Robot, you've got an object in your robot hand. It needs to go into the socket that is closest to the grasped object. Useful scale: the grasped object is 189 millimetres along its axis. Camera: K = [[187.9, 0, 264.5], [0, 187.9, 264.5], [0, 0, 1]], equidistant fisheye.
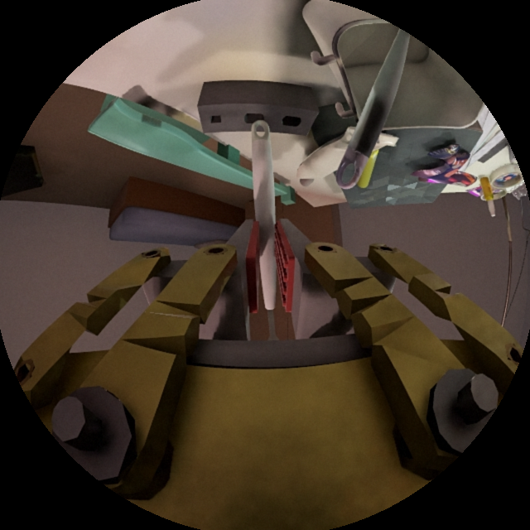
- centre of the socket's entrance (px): (254, 118)
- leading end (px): (259, 121)
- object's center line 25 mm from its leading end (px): (261, 145)
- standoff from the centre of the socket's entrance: 12.2 mm
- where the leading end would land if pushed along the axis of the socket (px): (259, 112)

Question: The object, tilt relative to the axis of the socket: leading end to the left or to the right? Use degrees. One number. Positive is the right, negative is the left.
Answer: -1

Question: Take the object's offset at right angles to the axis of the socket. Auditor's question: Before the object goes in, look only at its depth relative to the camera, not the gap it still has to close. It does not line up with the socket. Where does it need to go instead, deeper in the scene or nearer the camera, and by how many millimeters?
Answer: Deeper in the scene, 7.8 mm

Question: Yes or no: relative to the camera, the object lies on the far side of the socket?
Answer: No

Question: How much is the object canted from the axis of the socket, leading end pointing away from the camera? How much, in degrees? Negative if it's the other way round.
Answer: -1

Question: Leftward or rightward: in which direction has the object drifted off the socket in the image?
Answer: Rightward

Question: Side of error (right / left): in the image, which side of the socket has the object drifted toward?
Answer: Right
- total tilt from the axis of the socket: 1°
